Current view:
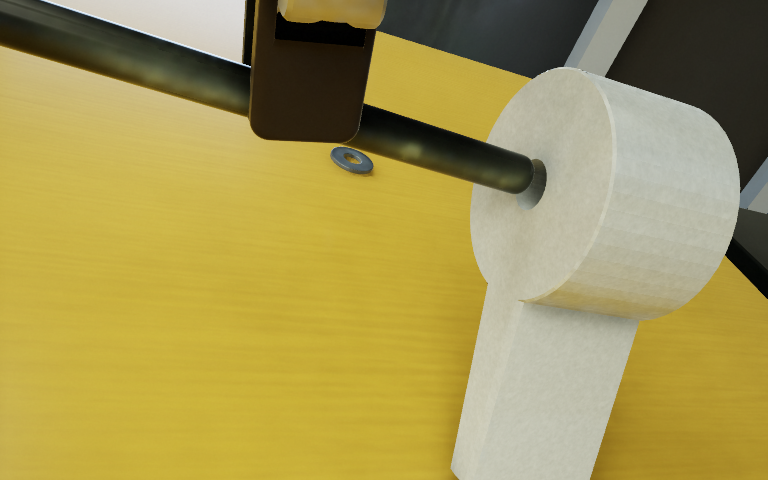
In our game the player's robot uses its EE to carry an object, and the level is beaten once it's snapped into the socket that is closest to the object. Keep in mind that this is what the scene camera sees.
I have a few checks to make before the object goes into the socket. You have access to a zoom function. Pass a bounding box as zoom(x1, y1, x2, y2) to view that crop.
zoom(430, 120, 600, 290)
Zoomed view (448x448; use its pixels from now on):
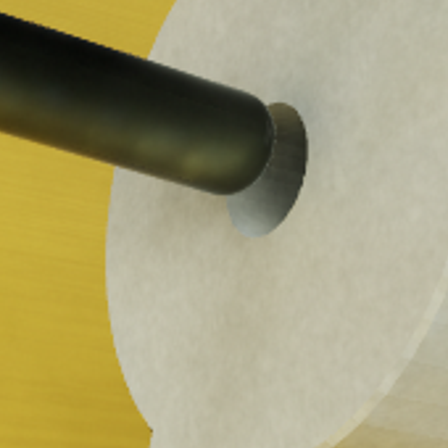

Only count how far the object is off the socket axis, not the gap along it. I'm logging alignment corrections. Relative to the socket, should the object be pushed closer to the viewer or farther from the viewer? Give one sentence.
It should be pushed farther from the viewer.

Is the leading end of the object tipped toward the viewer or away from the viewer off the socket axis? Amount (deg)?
away, 3°

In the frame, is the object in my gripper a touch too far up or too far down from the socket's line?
up

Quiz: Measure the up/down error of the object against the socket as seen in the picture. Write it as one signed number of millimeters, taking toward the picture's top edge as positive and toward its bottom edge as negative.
+1.5 mm
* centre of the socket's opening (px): (265, 169)
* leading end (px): (253, 150)
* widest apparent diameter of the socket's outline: 139 px
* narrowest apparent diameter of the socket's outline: 76 px
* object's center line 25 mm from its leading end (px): (28, 81)
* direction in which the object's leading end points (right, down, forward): [0.88, 0.20, 0.43]
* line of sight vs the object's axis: 55°
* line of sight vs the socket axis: 57°
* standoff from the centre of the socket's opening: 2.2 mm
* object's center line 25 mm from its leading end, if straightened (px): (18, 94)
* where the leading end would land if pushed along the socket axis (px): (273, 155)
